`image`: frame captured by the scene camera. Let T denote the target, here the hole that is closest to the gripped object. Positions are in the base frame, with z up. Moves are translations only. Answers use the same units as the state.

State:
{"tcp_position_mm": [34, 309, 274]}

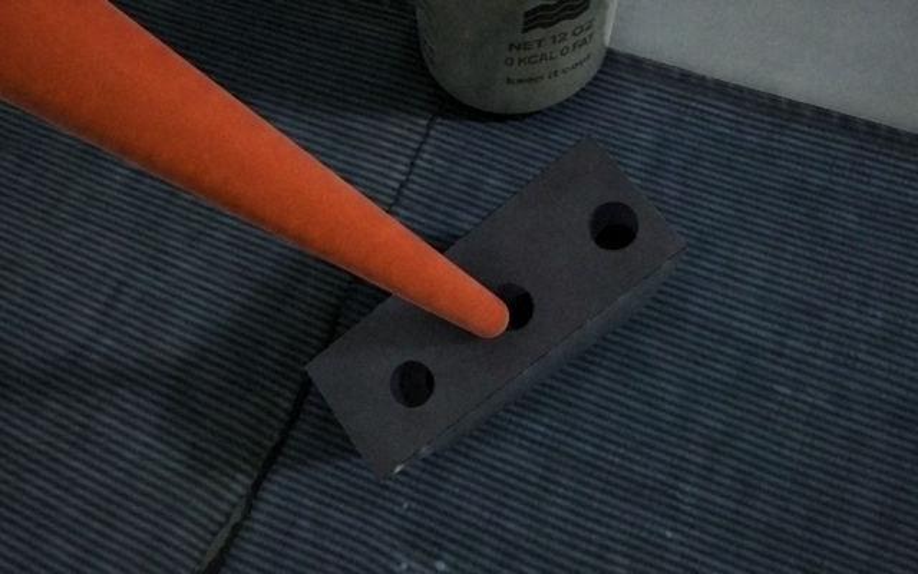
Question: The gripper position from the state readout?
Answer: [34, 309, 274]
